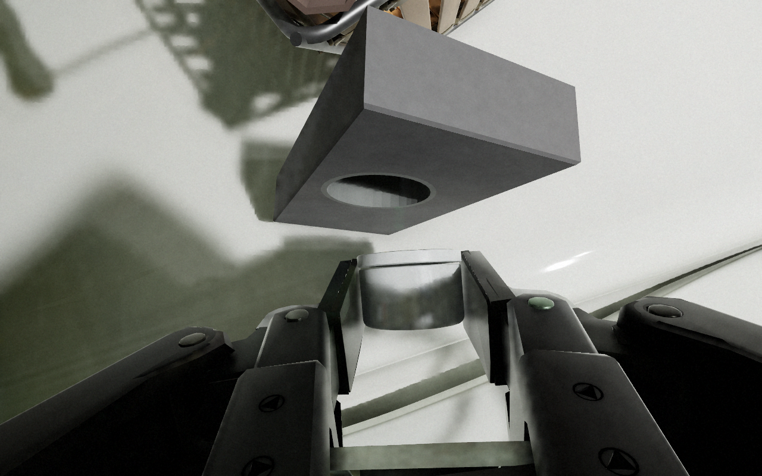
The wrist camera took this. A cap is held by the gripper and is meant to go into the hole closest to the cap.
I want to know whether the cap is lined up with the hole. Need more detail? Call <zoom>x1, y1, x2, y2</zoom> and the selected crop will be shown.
<zoom>260, 110, 530, 380</zoom>
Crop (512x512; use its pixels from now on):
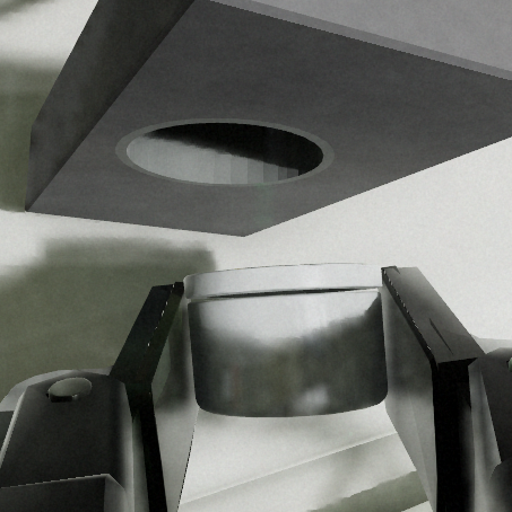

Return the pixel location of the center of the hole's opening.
(224, 157)

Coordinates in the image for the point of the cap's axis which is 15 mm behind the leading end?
(287, 368)

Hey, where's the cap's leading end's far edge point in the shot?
(276, 277)

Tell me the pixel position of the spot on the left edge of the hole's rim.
(127, 156)

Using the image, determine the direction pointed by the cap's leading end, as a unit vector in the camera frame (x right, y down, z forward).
[-0.06, -0.99, 0.11]

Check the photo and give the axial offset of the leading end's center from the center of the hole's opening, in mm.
18.8

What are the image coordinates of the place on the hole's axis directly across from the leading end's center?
(221, 271)

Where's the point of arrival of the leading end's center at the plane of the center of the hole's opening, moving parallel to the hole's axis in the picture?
(282, 157)

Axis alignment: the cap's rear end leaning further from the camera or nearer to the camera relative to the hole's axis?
further

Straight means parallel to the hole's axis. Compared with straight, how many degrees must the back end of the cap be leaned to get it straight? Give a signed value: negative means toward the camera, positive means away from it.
-5°

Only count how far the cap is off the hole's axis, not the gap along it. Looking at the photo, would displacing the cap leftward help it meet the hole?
Yes

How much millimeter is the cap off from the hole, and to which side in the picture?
9.4 mm to the right

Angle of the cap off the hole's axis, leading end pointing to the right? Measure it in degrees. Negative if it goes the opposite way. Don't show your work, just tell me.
-4

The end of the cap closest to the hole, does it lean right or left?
It leans left.
